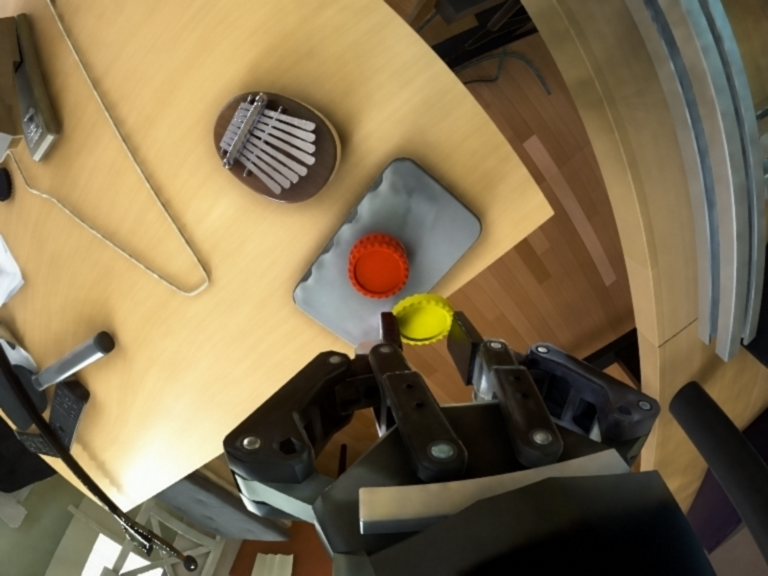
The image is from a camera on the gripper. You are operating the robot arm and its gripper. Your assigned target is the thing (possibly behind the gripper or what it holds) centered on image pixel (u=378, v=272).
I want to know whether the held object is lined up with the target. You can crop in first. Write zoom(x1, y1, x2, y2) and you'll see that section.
zoom(310, 220, 500, 410)
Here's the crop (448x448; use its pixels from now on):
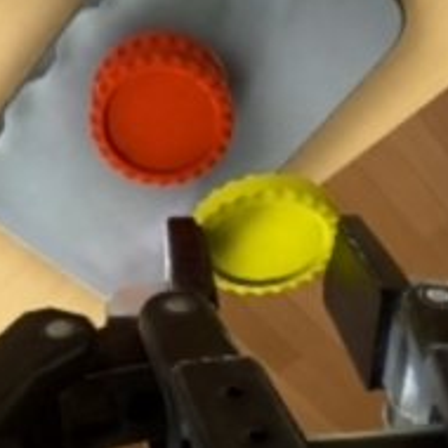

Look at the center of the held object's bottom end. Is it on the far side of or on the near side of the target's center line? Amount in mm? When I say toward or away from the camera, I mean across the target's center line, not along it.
17.6 mm to the far side

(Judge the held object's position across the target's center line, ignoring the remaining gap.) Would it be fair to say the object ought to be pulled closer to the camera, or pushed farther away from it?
pulled

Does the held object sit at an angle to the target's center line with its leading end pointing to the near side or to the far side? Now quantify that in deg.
16.3 degrees to the near side

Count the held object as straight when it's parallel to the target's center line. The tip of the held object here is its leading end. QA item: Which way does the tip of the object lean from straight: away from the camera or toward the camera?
The tip leans 16.3° toward the camera.

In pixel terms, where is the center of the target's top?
(161, 123)

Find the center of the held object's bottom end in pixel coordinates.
(263, 226)

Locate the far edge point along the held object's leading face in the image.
(263, 273)

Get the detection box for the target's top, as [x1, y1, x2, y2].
[90, 55, 233, 186]

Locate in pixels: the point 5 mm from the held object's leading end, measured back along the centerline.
(266, 243)

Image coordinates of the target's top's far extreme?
(168, 187)

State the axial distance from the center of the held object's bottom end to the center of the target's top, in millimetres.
18.1

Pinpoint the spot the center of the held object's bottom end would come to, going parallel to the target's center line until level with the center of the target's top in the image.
(256, 185)

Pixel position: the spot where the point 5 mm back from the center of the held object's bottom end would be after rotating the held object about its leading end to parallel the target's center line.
(265, 238)

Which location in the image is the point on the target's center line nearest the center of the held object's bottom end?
(159, 159)

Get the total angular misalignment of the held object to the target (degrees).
16.4
